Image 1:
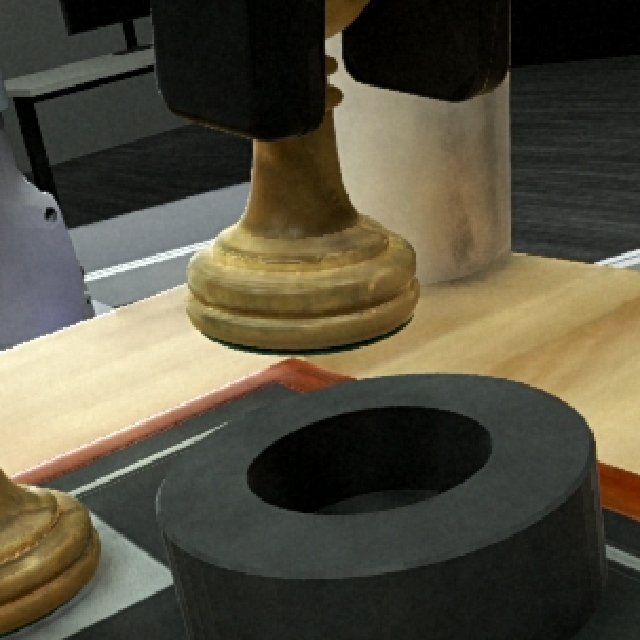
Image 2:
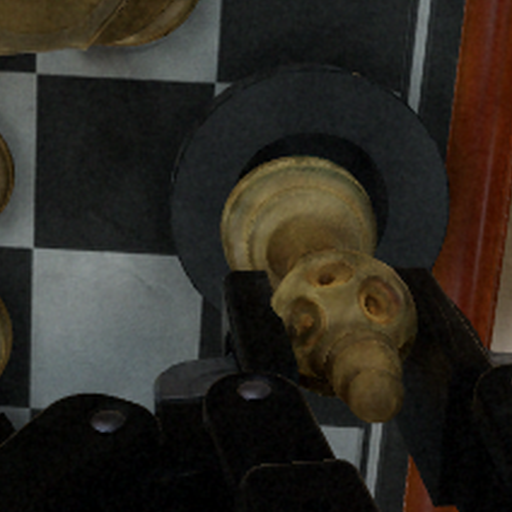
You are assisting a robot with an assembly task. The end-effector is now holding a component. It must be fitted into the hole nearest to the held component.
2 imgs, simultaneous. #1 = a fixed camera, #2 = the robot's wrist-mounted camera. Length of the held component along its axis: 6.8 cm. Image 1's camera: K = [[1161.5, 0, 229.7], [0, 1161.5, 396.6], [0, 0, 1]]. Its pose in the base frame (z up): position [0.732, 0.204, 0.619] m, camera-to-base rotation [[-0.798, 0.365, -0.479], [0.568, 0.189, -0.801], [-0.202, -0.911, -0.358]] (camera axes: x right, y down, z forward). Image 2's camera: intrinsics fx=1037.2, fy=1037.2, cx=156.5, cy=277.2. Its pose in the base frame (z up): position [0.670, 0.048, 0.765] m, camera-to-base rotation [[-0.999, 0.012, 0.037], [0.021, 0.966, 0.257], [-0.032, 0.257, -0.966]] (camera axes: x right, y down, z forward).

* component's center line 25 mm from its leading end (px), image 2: (318, 278)
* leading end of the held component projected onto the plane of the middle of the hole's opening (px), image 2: (284, 204)

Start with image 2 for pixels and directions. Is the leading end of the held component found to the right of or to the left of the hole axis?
left

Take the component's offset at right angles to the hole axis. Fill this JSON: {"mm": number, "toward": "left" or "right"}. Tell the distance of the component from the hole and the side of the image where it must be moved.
{"mm": 5, "toward": "right"}

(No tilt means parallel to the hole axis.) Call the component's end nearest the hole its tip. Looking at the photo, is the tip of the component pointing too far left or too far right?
It's pointing too far left.

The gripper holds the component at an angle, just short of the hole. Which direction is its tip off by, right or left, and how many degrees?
Left, 4 degrees
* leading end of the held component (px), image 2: (294, 226)

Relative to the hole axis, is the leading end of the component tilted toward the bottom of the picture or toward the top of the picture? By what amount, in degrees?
up, 8°

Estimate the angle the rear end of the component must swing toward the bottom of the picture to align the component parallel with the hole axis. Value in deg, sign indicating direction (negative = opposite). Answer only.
-8
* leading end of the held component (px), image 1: (301, 313)
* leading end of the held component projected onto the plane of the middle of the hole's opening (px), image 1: (331, 469)
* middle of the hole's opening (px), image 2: (309, 210)
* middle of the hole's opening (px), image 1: (367, 457)
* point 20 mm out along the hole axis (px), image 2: (320, 231)
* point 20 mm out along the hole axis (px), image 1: (342, 317)
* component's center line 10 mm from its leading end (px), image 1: (297, 237)

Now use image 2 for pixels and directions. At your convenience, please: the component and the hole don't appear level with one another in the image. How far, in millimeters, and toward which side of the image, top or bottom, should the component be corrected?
Toward the bottom, 1 mm
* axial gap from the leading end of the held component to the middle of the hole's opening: 22 mm
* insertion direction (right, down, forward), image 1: [0.20, 0.91, 0.36]

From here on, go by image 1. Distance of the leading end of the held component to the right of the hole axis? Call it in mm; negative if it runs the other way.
-5
